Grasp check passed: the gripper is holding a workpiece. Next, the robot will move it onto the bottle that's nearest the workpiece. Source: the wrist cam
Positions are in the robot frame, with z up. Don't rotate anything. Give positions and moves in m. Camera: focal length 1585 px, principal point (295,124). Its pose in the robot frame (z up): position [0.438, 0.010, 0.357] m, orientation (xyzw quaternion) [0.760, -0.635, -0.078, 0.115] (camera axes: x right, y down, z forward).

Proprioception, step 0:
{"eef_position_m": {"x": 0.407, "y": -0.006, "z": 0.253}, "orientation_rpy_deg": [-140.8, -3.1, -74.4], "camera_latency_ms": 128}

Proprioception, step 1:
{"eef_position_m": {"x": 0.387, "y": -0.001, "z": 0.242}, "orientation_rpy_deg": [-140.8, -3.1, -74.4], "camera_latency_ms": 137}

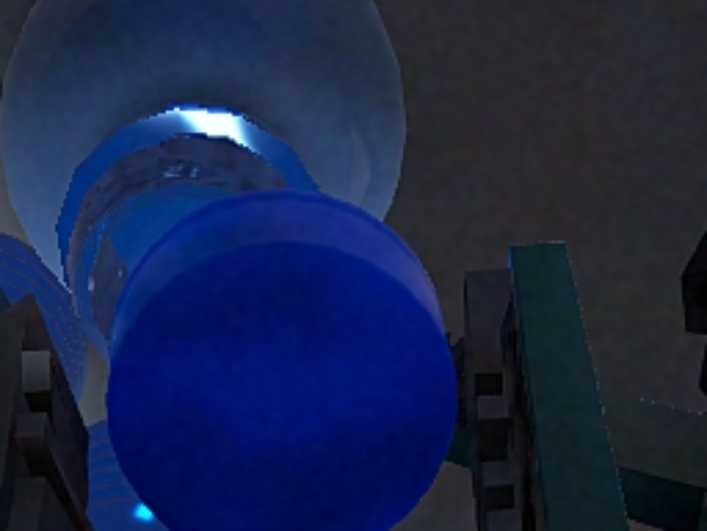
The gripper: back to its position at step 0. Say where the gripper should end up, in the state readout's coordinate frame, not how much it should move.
{"x": 0.407, "y": -0.006, "z": 0.253}
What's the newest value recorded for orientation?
[-140.8, -3.1, -74.4]
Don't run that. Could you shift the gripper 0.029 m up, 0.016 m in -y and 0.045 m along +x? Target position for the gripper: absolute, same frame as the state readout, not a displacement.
{"x": 0.432, "y": -0.017, "z": 0.271}
